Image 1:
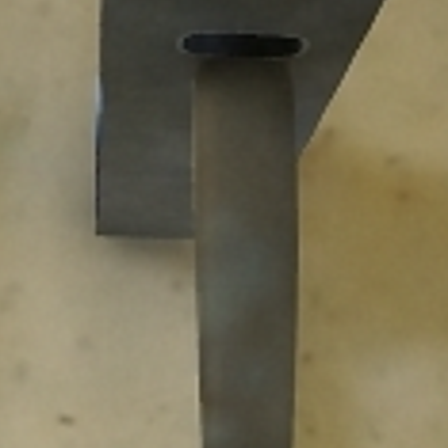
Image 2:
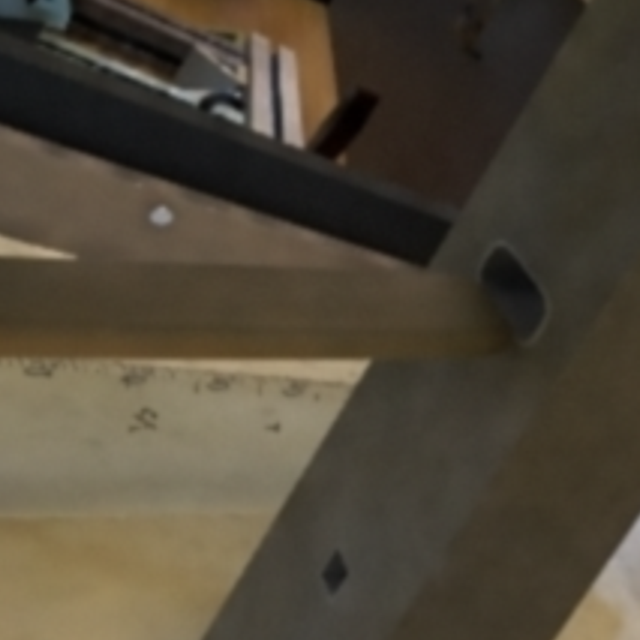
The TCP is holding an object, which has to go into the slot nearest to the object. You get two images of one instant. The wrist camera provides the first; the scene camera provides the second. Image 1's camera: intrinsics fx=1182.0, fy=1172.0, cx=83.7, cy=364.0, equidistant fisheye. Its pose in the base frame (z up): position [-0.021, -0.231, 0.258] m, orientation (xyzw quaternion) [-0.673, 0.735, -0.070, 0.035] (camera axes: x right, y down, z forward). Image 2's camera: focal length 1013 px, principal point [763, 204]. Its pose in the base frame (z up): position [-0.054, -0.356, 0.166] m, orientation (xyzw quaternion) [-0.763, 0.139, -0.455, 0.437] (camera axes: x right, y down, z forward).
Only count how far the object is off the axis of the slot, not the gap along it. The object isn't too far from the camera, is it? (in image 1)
Yes, it is.
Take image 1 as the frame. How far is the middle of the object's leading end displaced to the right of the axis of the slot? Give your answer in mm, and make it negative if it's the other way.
0
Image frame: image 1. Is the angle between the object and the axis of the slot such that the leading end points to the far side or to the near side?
near side
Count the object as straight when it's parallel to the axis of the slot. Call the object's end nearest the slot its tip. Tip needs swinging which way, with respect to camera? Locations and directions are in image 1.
Away from the camera.
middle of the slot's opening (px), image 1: [243, 45]
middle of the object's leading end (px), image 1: [242, 57]
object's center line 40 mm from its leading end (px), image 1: [246, 335]
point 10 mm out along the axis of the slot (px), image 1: [244, 110]
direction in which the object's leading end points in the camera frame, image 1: [0.00, -1.00, -0.01]
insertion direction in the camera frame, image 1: [0.02, -0.99, 0.15]
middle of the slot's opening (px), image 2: [511, 291]
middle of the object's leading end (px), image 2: [497, 316]
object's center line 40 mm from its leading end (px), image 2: [180, 308]
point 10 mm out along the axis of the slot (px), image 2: [451, 277]
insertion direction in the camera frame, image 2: [0.61, 0.25, 0.75]
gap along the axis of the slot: 0 mm
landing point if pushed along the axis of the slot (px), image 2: [498, 316]
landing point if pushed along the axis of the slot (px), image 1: [242, 56]
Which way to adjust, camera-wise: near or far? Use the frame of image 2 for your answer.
Near.
